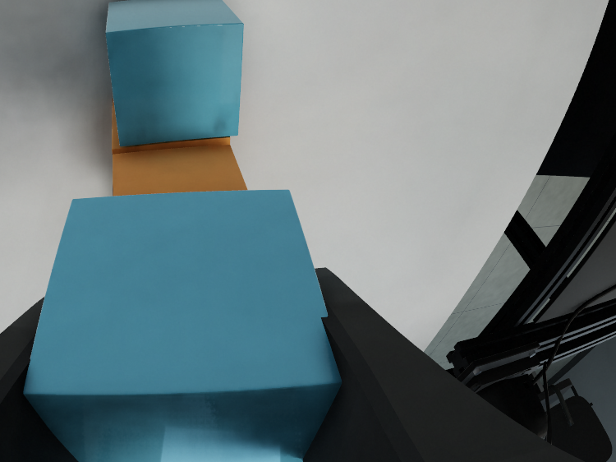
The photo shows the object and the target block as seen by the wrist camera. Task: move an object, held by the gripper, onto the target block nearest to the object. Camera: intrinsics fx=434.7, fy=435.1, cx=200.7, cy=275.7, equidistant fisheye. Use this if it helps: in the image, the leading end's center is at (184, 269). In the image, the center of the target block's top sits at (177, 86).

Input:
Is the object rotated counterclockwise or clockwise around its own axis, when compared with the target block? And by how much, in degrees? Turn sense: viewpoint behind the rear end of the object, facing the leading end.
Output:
1° counterclockwise
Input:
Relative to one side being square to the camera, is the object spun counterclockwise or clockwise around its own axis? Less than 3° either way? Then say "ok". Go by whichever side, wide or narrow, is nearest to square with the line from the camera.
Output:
ok
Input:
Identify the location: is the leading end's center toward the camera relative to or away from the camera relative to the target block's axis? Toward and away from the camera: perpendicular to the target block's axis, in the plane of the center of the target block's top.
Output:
away
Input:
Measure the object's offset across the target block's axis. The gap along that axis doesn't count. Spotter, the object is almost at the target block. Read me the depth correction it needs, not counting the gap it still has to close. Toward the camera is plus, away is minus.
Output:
+10.5 mm
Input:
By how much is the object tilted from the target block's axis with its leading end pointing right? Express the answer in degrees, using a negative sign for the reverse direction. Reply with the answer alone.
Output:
6
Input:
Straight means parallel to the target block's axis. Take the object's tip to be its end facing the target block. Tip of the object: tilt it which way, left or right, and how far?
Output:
6° to the left
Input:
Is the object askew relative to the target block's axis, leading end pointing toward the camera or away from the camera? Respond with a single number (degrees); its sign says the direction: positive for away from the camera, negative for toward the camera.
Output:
4
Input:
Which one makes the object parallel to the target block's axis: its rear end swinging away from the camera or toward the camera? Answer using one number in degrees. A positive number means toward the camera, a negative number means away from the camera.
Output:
-4
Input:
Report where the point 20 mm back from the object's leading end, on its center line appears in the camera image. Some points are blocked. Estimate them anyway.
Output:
(186, 348)
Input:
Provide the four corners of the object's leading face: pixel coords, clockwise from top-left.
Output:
(71, 198), (289, 188), (269, 322), (108, 328)
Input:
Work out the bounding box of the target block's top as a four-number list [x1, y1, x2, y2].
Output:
[104, 22, 244, 147]
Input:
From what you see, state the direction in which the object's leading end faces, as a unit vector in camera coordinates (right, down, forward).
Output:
[-0.04, -0.73, 0.69]
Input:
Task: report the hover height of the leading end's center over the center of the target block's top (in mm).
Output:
63.9
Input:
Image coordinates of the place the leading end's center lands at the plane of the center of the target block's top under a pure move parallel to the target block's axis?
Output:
(158, 120)
